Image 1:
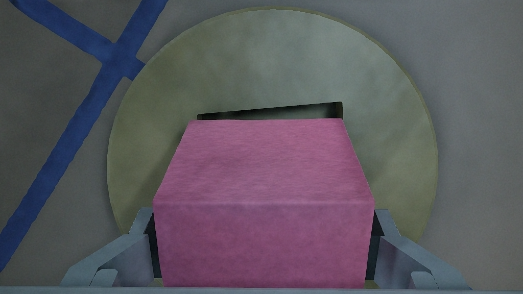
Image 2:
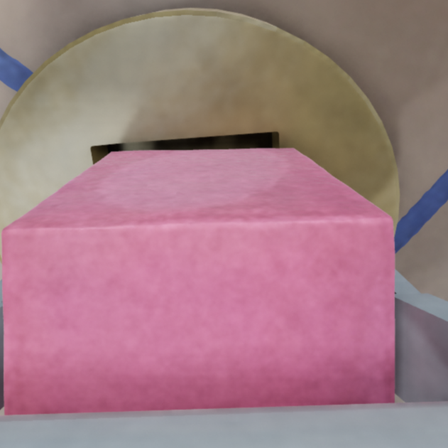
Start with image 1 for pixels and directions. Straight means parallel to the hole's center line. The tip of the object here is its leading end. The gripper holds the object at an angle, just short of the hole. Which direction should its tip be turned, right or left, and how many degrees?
Left, 3 degrees
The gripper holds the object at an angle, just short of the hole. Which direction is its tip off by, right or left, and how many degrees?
Right, 3 degrees
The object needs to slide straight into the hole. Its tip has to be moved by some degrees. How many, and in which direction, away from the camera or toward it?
14 degrees, away from the camera.
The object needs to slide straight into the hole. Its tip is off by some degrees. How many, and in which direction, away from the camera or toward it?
14 degrees, toward the camera.
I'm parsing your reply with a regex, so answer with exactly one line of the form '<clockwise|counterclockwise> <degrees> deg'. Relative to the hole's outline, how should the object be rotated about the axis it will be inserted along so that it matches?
counterclockwise 4 deg
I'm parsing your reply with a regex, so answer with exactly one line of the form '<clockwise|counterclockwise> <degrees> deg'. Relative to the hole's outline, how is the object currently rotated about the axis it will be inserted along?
clockwise 4 deg
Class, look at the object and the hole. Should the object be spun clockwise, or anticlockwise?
anticlockwise
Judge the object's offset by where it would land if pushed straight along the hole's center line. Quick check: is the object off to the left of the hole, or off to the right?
It's off to the left.
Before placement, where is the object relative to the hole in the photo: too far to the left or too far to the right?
It's too far to the left.
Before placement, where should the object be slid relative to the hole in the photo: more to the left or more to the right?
It should be slid more to the right.
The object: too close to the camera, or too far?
Too close
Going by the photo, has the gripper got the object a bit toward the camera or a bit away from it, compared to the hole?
A bit toward the camera, 0.8 mm.
